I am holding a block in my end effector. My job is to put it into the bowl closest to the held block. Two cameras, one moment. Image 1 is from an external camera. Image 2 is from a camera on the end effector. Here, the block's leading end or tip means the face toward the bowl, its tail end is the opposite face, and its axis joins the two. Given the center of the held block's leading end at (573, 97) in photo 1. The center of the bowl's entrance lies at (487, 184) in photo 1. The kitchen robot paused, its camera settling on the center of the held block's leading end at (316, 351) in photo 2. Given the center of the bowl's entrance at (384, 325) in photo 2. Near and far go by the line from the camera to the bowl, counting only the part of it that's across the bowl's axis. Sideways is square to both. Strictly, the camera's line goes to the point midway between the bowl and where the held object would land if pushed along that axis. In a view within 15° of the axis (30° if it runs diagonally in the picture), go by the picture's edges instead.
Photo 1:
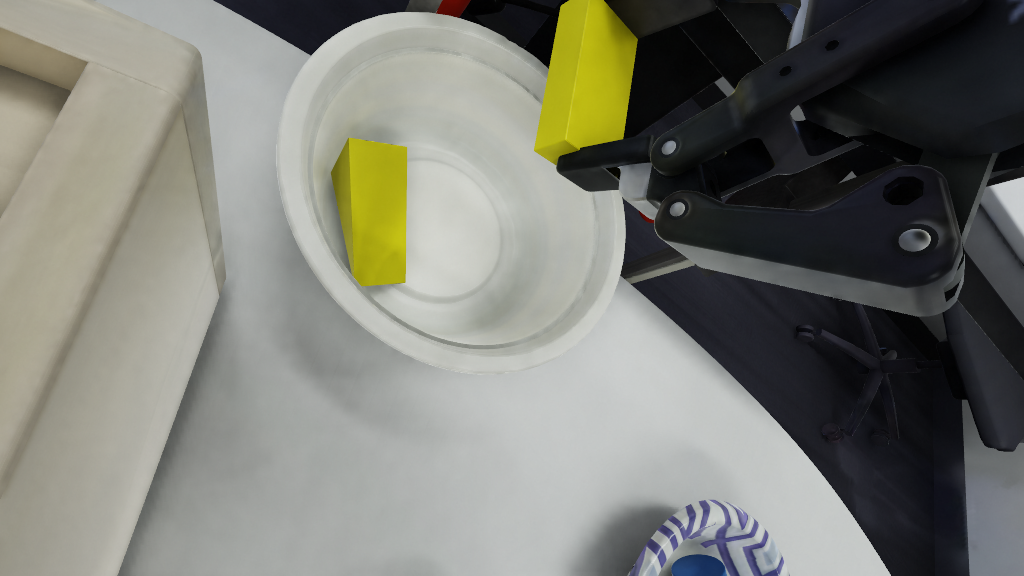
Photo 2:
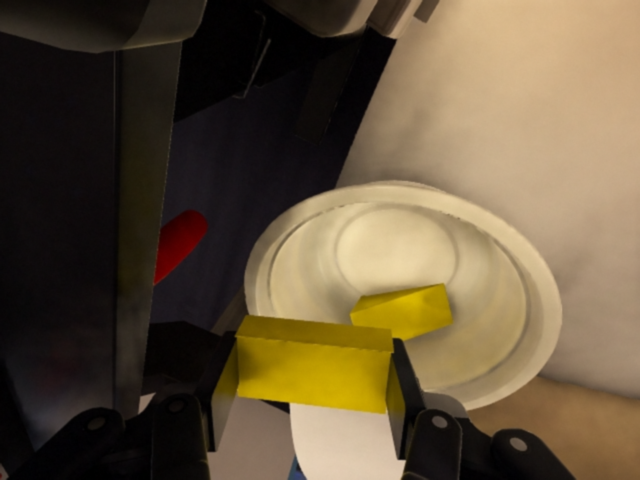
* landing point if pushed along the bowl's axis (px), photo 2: (334, 294)
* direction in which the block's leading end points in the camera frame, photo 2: [0.11, -0.35, 0.93]
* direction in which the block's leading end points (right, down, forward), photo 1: [-0.67, 0.02, 0.74]

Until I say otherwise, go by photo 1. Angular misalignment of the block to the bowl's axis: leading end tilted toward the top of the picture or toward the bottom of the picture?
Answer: up

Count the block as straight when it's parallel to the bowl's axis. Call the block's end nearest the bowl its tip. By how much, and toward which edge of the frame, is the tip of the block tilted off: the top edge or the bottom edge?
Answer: 15° toward the top edge
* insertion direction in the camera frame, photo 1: [-0.51, 0.21, 0.84]
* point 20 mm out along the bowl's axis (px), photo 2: (380, 357)

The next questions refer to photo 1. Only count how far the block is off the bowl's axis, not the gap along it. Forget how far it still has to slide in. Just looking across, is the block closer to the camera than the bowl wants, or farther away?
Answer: farther away

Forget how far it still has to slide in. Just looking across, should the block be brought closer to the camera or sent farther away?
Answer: closer
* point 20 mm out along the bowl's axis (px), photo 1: (512, 162)
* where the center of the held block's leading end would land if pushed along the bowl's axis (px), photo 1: (523, 142)
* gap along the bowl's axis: 35.5 mm
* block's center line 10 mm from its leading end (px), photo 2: (313, 367)

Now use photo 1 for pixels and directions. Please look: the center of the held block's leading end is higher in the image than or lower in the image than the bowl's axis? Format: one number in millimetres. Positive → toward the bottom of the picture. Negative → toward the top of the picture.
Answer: -2.9

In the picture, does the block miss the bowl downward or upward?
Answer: It misses upward in the picture.
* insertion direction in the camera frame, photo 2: [0.25, -0.54, 0.80]

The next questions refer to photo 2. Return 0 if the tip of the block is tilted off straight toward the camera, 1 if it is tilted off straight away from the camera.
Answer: 1

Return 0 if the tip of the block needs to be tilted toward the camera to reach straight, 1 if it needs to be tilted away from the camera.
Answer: 0
